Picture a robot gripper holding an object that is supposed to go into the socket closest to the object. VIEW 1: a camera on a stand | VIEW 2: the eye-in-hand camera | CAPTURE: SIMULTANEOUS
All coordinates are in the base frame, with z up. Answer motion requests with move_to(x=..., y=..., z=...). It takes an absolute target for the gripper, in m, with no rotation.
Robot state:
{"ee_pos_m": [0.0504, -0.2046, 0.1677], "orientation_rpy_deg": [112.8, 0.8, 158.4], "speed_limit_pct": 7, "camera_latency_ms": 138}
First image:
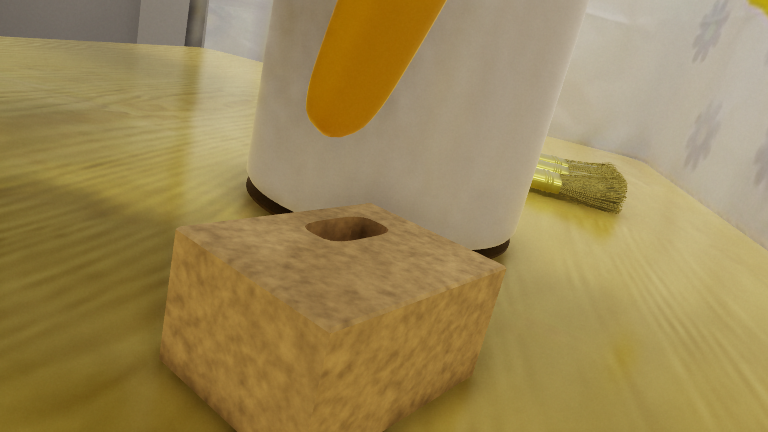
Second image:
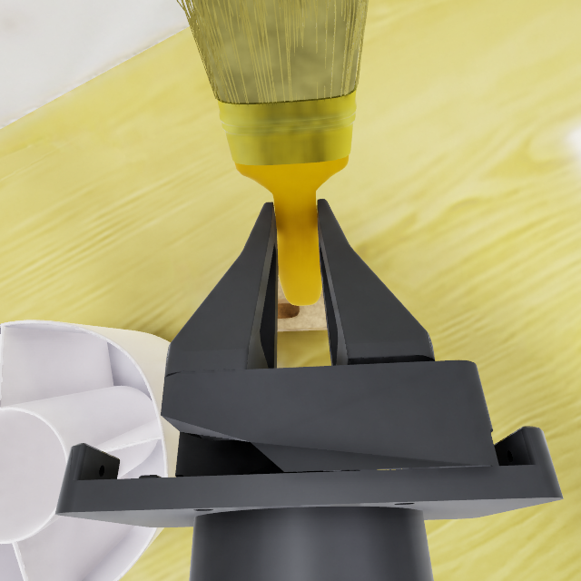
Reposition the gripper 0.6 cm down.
move_to(x=0.0504, y=-0.2046, z=0.1617)
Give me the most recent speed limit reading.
7%
